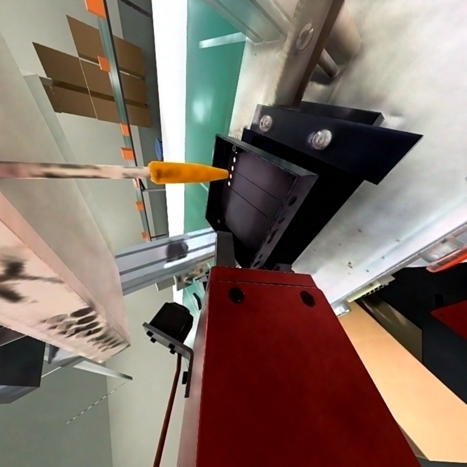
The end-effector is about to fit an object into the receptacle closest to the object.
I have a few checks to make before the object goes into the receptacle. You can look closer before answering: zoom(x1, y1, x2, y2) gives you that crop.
zoom(190, 120, 440, 370)
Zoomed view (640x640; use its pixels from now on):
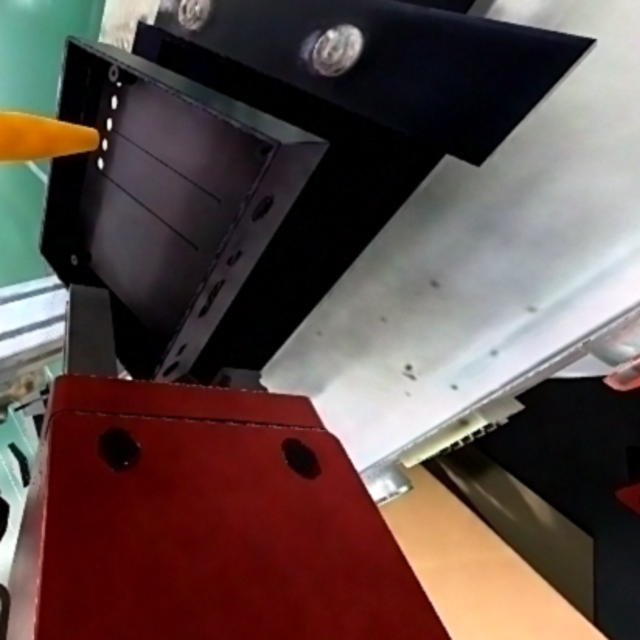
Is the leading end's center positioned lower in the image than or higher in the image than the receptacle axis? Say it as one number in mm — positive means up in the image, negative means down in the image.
-1
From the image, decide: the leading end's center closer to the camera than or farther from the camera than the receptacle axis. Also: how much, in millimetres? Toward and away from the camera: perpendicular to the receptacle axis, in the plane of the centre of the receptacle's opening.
Farther, 7 mm
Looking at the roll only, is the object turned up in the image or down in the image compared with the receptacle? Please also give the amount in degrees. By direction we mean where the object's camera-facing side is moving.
0°
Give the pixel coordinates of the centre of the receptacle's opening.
(198, 204)
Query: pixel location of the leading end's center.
(150, 213)
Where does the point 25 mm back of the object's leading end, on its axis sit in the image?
(107, 220)
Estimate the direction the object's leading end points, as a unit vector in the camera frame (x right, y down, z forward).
[0.78, -0.24, 0.58]
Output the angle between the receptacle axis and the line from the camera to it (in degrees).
39°
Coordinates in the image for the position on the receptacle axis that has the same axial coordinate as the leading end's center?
(160, 209)
